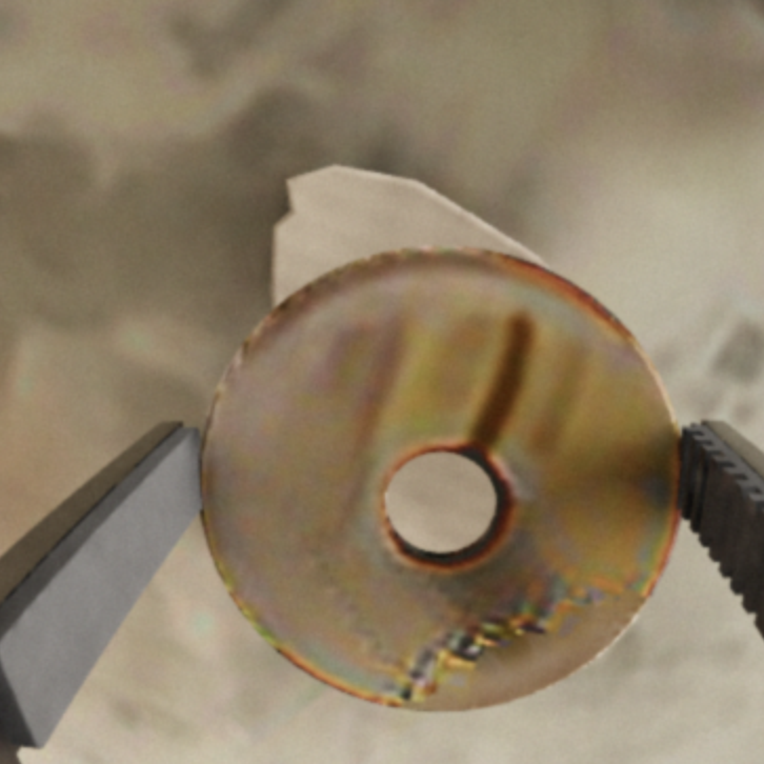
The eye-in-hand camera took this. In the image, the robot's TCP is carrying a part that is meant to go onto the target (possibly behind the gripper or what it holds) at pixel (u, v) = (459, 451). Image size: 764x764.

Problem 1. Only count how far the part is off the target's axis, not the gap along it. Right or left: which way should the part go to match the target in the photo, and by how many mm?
Right, 3.0 mm

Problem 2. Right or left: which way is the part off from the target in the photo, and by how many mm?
Left, 3.0 mm

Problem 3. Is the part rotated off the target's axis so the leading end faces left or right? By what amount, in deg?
1° left

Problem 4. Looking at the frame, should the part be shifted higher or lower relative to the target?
Lower

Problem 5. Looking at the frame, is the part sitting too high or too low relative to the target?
Too high

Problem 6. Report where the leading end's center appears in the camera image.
[440, 501]

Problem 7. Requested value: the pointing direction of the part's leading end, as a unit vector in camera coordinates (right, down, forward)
[-0.05, -0.33, 0.94]

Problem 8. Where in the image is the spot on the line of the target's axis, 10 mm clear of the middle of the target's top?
[459, 462]

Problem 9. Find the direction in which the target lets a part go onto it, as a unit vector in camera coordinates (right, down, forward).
[-0.04, -0.33, 0.94]

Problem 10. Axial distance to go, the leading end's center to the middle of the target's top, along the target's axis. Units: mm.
Unclear when looking along the axis: probably 48 to 65 mm. A look from the side would settle it.

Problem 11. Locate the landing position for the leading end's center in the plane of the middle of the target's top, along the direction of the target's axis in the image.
[445, 416]
